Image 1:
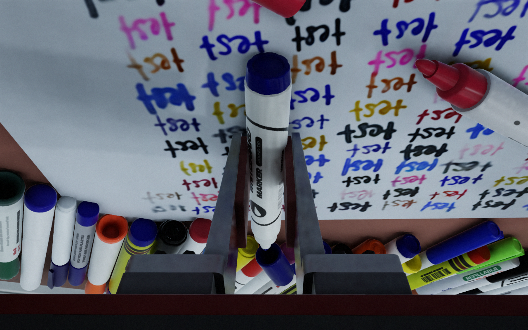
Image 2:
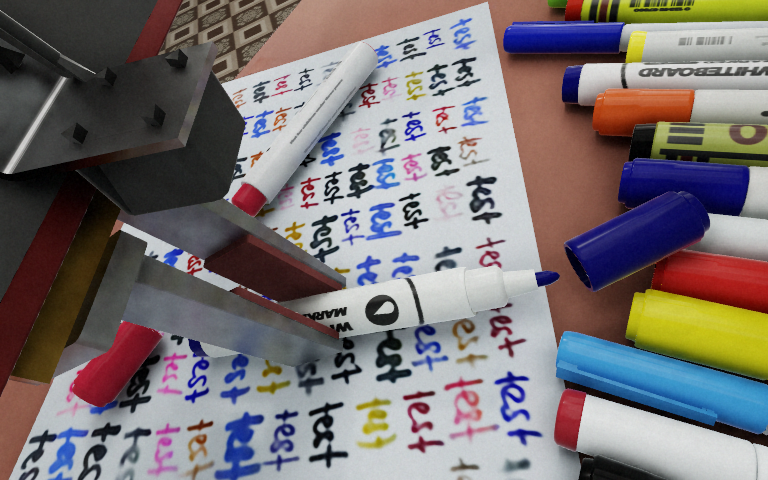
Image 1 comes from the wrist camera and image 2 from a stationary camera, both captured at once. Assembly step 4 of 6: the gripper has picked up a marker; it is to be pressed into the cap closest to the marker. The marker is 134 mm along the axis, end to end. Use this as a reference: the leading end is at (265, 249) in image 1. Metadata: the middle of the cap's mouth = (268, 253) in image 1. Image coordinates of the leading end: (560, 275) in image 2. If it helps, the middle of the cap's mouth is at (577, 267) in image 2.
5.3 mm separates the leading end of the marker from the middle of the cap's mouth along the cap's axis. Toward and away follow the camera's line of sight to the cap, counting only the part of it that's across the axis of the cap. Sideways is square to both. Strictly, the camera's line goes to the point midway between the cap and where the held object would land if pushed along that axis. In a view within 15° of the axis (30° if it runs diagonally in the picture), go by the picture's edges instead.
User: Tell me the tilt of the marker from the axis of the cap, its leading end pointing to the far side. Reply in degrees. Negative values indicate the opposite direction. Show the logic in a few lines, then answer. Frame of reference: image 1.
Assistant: Leading end at (265, 249)
50 mm back along its center line: (266, 203)
If it were straight, that would be at (234, 205)
The difference has a component of 13.6 px to the near side
At about 1.58 px/mm, that's 13.6 / 1.58 = 8.6 mm
Its tail end leans asin(8.6 / 50) = 10° that way, so its leading end points to the far side
Answer: 10
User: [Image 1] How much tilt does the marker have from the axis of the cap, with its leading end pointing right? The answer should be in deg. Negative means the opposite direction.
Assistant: -15
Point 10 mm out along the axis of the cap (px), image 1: (262, 246)
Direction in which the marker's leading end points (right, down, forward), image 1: [0.00, 0.62, 0.79]
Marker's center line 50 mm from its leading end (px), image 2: (401, 303)
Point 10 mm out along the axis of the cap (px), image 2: (545, 282)
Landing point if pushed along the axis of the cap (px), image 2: (577, 267)
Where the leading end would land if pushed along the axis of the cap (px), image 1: (268, 253)
